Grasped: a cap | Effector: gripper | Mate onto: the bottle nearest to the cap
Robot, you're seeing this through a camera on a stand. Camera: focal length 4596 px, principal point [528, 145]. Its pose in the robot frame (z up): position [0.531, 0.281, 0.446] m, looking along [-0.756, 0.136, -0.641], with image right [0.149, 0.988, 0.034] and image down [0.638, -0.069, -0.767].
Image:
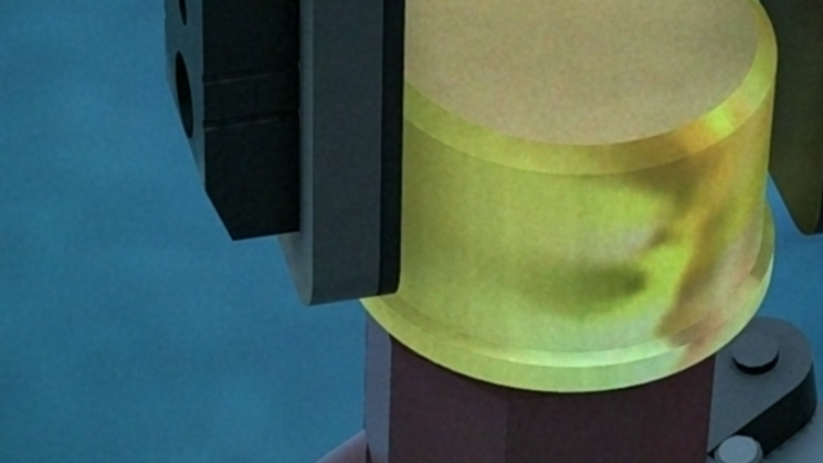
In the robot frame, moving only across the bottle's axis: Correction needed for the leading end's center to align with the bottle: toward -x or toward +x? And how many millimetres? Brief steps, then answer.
Move to the right ≈ -0.9 mm, along [0.19, 0.98, 0.00]
Move away from the viewer ≈ 1.4 mm, along [-0.98, 0.19, 0.00]
x: -0.9 × 0.19 + 1.4 × -0.98 = -1.5 mm
Answer: -x, 1.5 mm

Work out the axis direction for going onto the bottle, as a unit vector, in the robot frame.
[0.00, 0.00, -1.00]

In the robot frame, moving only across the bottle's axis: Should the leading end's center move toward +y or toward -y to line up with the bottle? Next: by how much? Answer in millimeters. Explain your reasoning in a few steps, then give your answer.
Move to the right ≈ -0.9 mm, along [0.19, 0.98, 0.00]
Move away from the viewer ≈ 1.4 mm, along [-0.98, 0.19, 0.00]
y: -0.9 × 0.98 + 1.4 × 0.19 = -0.6 mm
Answer: -y, 0.6 mm

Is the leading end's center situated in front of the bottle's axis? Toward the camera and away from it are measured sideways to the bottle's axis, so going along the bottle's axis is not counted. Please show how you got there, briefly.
Leading end at [557, 252], bottle at [544, 281]
Gap along the axis ≈ 4.3 mm
Pushed straight on, it lands at [555, 294]
Its miss has a component of 11.7 px toward the viewer
Scale that way ≈ 8.54 px/mm
Offset = 11.7 / 8.54 = 1.4 mm
Answer: Yes

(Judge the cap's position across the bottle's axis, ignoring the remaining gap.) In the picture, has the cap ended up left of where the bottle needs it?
No

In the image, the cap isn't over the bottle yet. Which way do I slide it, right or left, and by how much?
Left, 0.9 mm

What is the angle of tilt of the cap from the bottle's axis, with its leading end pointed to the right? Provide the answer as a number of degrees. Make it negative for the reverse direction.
-1

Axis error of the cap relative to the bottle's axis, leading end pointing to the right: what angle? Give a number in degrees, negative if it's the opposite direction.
-1

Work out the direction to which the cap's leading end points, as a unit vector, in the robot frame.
[-0.01, -0.01, -1.00]

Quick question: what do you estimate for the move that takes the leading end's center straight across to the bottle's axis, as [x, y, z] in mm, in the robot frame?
[-1.5, -0.6, 0.0]

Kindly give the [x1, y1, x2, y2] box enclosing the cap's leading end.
[341, 116, 771, 398]

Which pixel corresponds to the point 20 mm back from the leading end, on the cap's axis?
[571, 50]

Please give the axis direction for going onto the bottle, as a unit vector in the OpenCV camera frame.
[-0.03, 0.77, 0.64]

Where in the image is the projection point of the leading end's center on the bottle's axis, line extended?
[546, 240]

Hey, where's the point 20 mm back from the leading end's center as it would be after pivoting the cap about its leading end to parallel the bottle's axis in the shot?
[567, 49]
